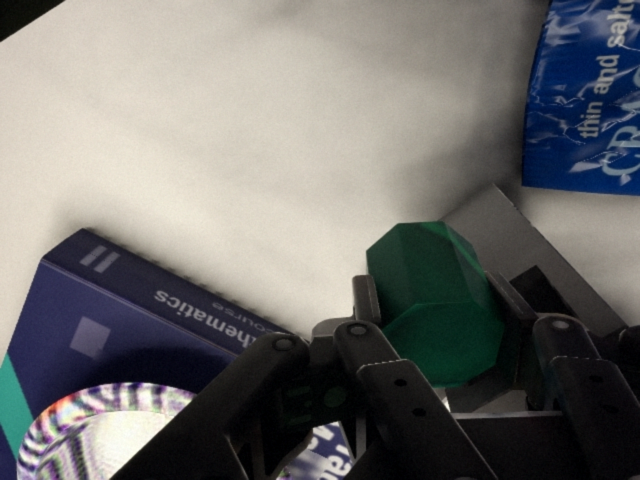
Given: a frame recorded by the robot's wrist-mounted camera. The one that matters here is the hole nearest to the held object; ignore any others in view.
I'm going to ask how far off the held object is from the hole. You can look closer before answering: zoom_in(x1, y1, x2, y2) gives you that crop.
zoom_in(250, 90, 640, 480)
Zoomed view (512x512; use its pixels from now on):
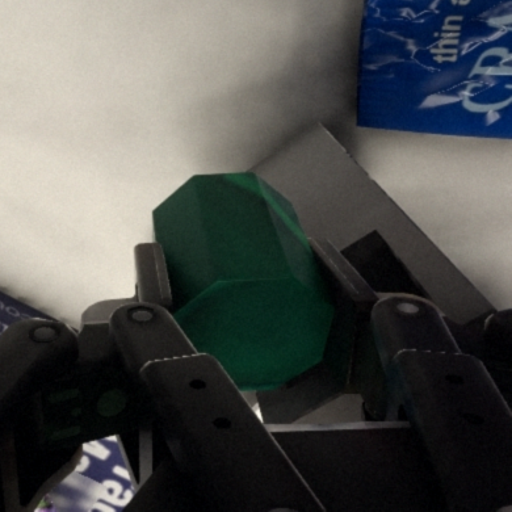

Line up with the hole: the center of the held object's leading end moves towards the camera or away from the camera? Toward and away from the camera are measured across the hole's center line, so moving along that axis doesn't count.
Away

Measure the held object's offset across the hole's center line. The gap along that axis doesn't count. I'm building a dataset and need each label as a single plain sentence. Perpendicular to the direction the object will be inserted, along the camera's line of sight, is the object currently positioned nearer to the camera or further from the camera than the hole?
It is positioned nearer to the camera.

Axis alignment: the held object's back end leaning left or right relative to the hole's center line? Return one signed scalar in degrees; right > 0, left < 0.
-12

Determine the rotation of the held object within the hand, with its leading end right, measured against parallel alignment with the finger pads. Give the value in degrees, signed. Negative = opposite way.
+47

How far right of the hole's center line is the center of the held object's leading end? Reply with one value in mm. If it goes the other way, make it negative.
-12.7

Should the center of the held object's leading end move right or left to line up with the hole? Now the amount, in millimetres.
12.7 mm right

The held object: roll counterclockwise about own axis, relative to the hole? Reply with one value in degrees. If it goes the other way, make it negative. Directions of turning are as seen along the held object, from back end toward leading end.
-7

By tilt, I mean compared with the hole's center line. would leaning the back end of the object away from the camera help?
yes

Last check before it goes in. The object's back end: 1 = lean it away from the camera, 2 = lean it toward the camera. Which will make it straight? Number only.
1
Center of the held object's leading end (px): [281, 313]
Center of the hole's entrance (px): [335, 302]
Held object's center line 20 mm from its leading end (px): [228, 275]
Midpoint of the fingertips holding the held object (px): [228, 273]
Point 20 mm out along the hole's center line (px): [293, 248]
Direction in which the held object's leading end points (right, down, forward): [0.76, 0.53, 0.38]
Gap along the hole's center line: 9.4 mm
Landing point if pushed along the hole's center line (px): [301, 338]
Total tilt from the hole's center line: 16°
